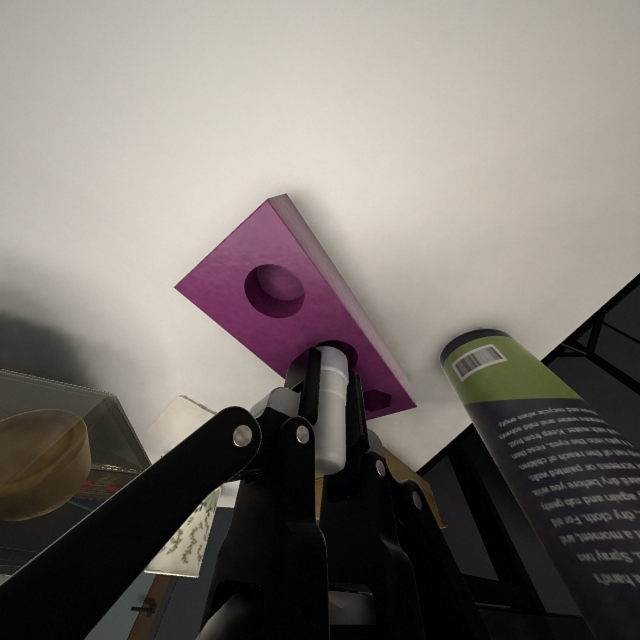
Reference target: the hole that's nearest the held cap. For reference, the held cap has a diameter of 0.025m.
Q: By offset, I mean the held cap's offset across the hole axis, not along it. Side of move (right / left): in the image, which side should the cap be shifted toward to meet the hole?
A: Right

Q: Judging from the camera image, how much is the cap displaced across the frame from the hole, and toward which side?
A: 4.6 mm toward the left

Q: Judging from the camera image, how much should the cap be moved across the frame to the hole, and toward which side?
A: 4.6 mm toward the right
